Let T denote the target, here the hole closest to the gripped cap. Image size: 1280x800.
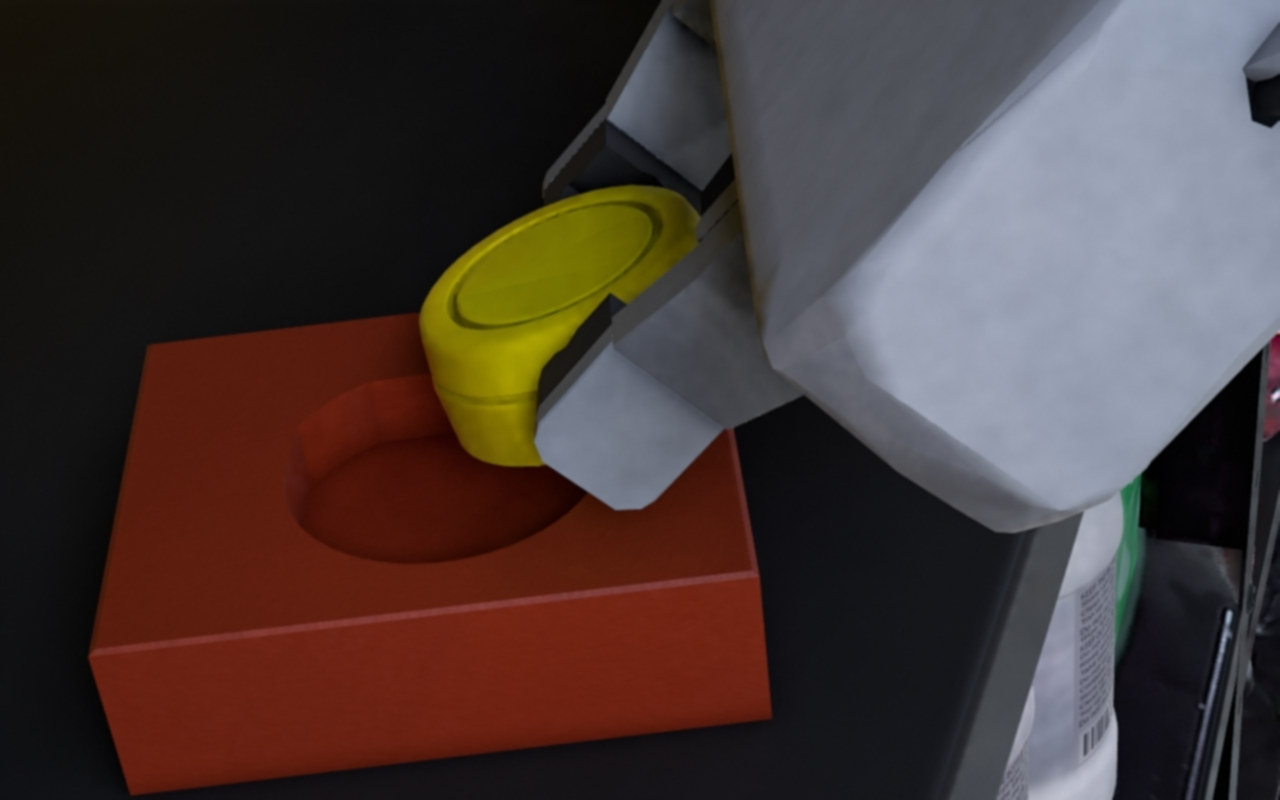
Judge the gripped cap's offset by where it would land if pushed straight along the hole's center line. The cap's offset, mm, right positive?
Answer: 23.8 mm
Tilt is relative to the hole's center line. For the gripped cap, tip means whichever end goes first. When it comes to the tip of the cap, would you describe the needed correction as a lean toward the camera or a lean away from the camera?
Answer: Away
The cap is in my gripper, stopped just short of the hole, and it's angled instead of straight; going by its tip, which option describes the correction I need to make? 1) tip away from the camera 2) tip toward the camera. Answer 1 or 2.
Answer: 1
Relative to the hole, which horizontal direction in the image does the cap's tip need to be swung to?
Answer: Left
